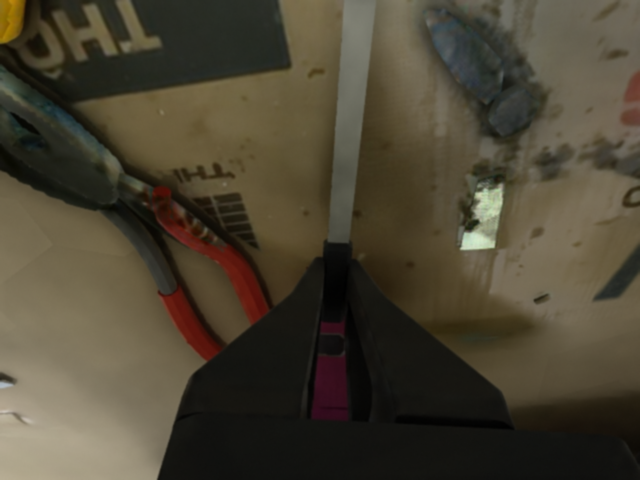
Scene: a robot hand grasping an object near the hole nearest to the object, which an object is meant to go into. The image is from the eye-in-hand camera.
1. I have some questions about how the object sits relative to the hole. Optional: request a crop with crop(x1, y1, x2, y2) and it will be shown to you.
crop(240, 250, 400, 410)
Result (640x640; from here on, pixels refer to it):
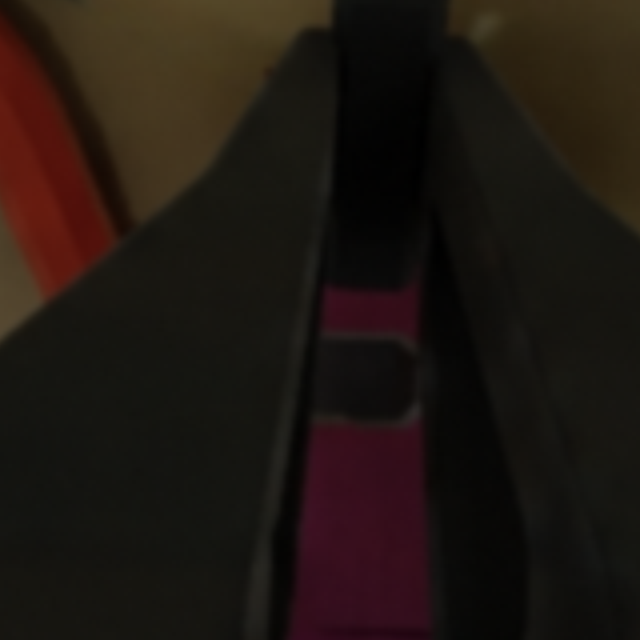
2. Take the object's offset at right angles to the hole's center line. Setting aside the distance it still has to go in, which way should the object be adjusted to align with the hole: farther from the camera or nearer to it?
Farther
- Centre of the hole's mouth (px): (356, 377)
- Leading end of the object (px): (365, 274)
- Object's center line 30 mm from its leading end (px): (386, 39)
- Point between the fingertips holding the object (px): (379, 87)
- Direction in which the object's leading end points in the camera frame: [-0.04, 0.76, 0.65]
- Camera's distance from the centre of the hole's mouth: 17.2 cm
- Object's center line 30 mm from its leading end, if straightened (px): (381, 39)
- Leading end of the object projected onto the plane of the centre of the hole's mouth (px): (357, 395)
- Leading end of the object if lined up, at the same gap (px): (365, 256)
